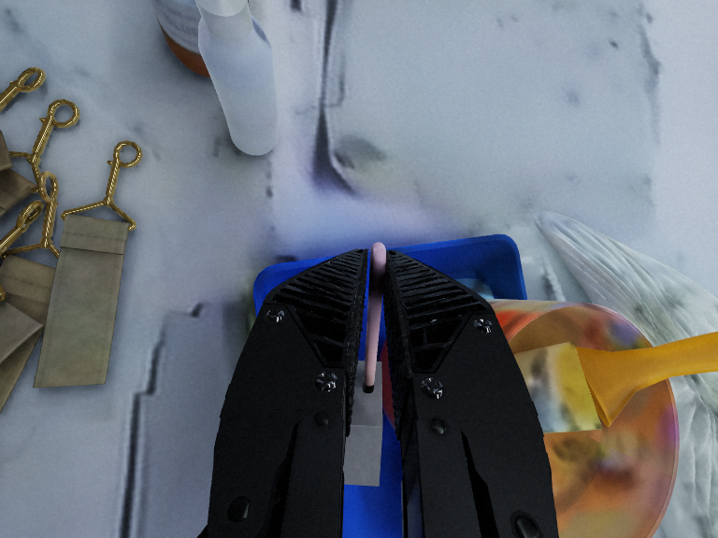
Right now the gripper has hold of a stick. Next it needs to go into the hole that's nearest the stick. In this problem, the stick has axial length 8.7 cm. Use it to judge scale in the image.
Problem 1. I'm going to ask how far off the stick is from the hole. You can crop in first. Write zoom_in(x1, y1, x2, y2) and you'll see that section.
zoom_in(330, 300, 430, 400)
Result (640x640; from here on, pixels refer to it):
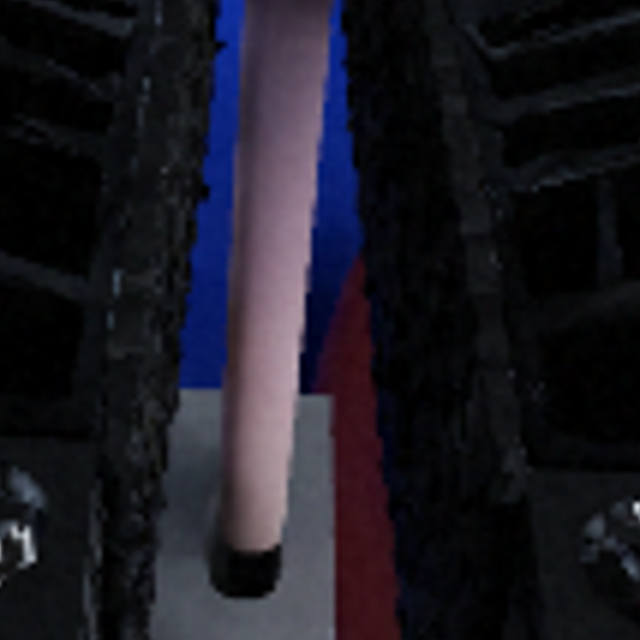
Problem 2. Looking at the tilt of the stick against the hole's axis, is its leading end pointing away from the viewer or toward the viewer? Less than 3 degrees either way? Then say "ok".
Away
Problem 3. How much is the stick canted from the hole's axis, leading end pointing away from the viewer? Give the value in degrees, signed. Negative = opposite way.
+11.8
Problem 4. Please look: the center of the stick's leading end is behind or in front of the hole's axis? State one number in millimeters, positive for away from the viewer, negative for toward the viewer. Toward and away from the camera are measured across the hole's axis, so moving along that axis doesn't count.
+2
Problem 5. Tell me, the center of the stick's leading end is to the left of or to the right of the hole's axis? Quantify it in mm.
0 mm
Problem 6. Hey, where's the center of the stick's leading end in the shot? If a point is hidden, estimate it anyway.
(250, 498)
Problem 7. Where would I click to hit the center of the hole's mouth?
(244, 538)
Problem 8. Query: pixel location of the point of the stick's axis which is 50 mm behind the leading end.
(279, 106)
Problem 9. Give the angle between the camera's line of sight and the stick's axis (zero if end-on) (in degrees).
30.9 degrees
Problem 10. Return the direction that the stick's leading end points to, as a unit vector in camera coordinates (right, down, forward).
[-0.02, 0.78, 0.63]
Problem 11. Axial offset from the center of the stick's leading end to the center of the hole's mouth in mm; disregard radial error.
3 mm
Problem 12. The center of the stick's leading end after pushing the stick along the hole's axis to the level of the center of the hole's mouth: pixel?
(250, 523)
